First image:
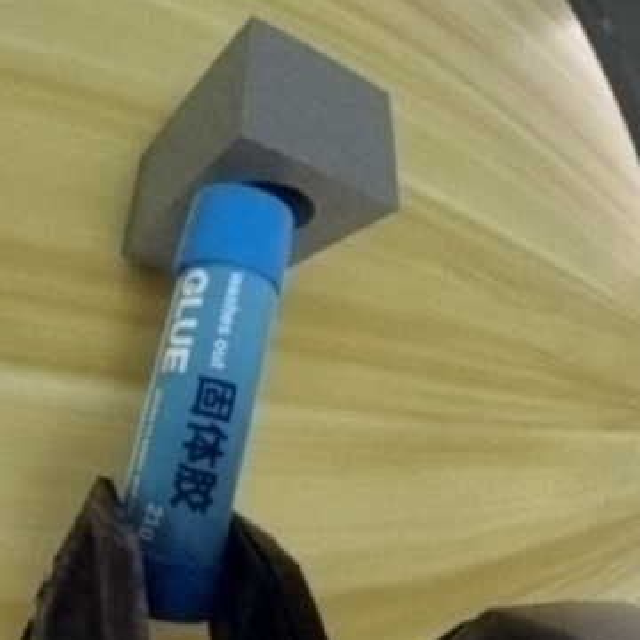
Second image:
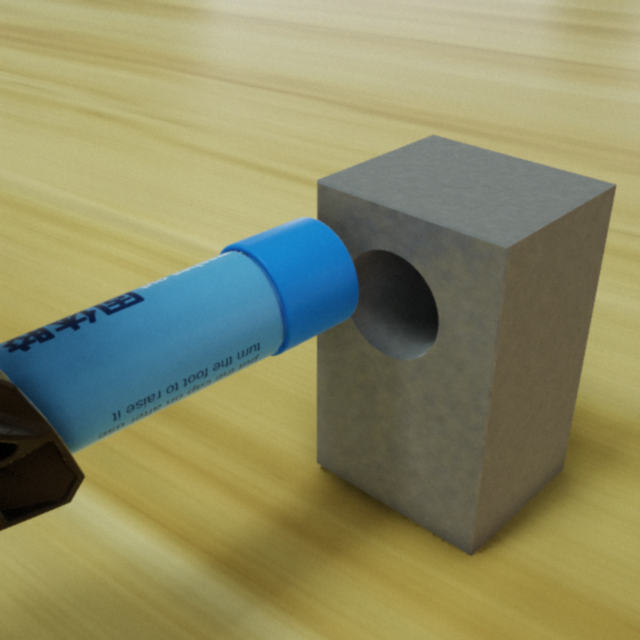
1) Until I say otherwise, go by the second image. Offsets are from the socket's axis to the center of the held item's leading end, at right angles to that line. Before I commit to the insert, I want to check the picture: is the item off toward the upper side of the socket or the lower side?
It's off toward the upper side in the picture.

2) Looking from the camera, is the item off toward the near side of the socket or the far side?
Far side

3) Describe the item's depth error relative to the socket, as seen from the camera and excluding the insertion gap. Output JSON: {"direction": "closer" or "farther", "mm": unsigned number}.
{"direction": "farther", "mm": 3.7}

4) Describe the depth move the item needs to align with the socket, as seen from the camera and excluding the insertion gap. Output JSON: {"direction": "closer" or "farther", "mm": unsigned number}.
{"direction": "closer", "mm": 3.7}

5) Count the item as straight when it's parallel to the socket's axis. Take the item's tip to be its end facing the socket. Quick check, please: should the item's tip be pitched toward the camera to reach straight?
No

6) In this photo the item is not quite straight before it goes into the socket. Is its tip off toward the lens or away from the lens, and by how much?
Toward the lens, 6°

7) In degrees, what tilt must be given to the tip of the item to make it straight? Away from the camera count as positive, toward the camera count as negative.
+6°
